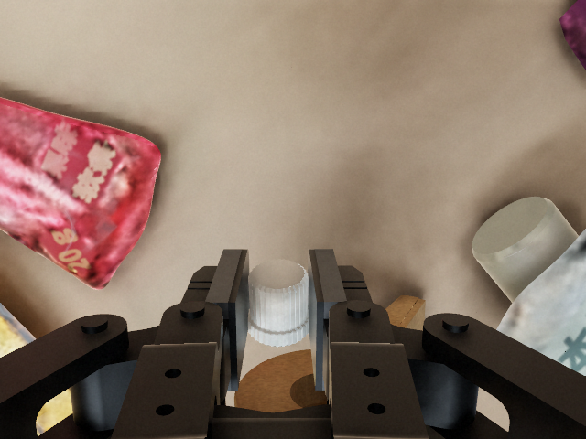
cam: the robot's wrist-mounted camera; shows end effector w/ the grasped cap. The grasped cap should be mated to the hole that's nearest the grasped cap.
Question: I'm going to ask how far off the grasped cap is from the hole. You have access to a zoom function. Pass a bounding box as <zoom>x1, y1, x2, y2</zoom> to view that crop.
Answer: <zoom>110, 139, 410, 439</zoom>
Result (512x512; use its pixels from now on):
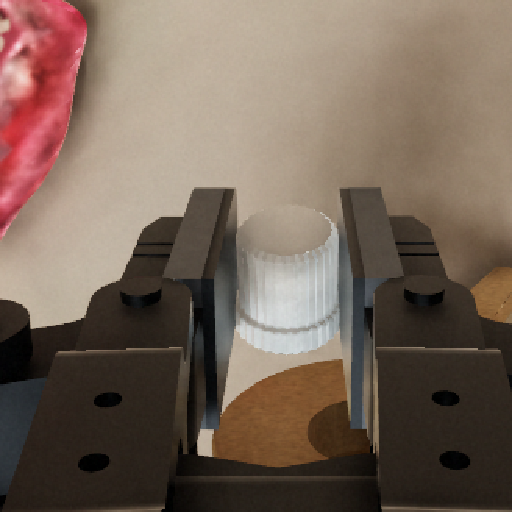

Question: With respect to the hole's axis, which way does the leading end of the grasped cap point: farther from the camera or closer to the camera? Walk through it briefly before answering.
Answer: If it were straight, the grasped cap would be seen about 65° from end-on
It's seen about 51° from end-on
Its rear end leans 65 - 51 = 14° closer to the camera, so its leading end points farther from the camera
Final answer: farther

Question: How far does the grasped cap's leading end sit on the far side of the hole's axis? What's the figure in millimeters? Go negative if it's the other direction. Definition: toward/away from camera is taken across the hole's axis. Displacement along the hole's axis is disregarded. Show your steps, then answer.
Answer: Leading end at (288, 320), hole at (369, 431)
Gap along the axis ≈ 22.6 mm
Pushed straight in, it lands at (290, 441)
Its miss has a component of 11.0 px closer to the camera
Scale that way ≈ 3.21 px/mm
Offset = 11.0 / 3.21 = 3.4 mm
Final answer: -3.4
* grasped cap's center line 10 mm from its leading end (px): (288, 270)
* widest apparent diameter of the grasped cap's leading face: 110 px
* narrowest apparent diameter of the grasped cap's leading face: 71 px
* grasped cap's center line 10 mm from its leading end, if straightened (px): (287, 263)
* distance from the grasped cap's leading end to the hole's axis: 14.2 mm
